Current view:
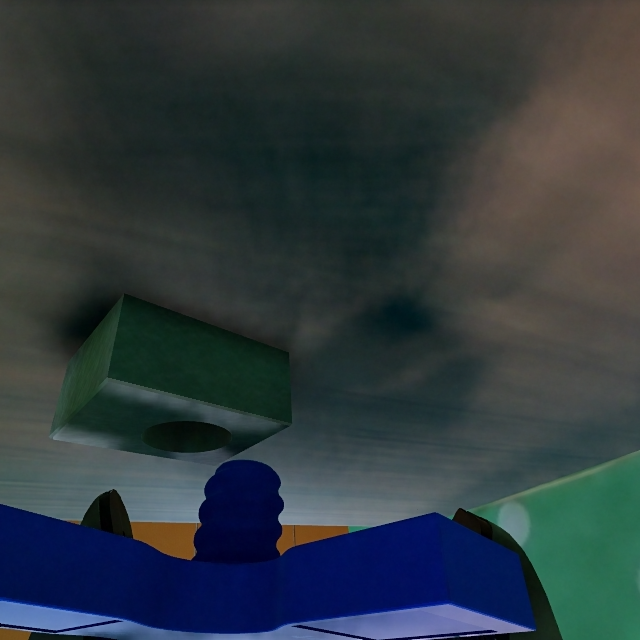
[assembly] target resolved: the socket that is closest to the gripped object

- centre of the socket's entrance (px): (187, 438)
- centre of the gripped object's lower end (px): (247, 471)
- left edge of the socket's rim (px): (141, 438)
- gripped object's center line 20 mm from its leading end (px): (238, 548)
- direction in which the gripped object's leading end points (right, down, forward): [0.02, -0.76, 0.65]
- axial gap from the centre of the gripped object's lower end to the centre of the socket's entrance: 5.4 mm
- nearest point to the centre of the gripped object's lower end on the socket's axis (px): (185, 458)
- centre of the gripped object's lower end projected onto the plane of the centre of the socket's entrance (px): (247, 452)

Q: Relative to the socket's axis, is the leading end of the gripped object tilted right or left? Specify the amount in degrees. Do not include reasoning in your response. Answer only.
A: 6° right

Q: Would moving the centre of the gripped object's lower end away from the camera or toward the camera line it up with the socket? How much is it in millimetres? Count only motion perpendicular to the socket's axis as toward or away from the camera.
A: 11.6 mm toward

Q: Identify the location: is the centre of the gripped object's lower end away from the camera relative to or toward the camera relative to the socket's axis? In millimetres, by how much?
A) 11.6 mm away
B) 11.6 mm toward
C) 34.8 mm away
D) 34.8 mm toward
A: A

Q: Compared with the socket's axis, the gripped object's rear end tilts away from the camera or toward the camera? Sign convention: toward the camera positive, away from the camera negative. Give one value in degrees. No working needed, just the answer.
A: 5
